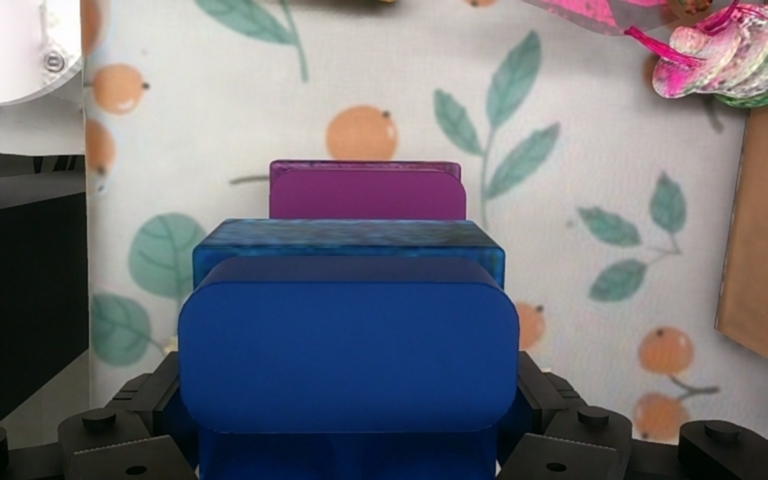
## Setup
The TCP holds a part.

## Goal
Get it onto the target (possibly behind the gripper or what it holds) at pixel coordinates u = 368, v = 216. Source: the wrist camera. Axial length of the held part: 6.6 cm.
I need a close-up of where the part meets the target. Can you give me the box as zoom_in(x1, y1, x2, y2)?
zoom_in(110, 50, 540, 480)
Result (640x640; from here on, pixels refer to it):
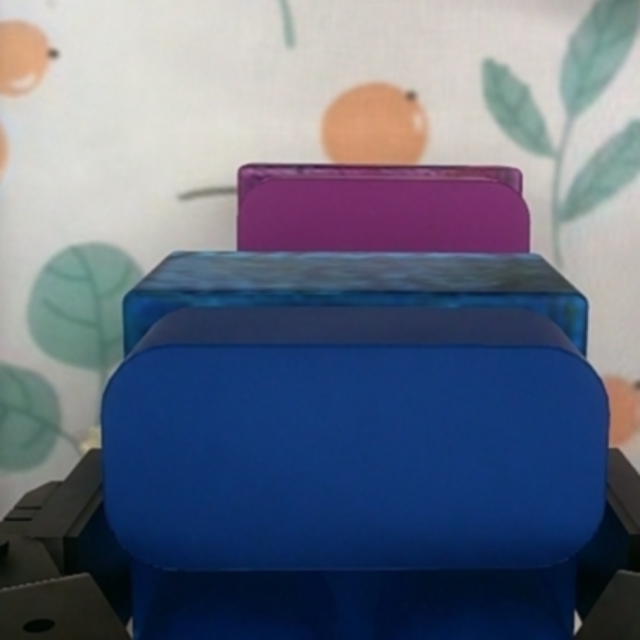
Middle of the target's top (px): (384, 247)
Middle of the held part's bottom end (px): (356, 434)
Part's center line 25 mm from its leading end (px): (356, 487)
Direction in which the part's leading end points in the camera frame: [-0.05, -0.18, 0.98]

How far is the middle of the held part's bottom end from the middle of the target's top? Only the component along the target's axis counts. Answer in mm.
Hard to tell when looking along the axis: probably 24 to 47 mm. A look from the side would help.
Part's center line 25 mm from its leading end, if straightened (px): (358, 480)
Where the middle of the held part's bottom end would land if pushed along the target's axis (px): (353, 385)

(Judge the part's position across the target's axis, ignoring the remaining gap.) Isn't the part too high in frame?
No

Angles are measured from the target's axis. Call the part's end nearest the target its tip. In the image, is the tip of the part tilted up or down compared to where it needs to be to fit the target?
up

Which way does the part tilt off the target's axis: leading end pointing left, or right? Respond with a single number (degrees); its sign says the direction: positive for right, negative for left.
1

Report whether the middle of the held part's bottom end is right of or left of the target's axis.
Left
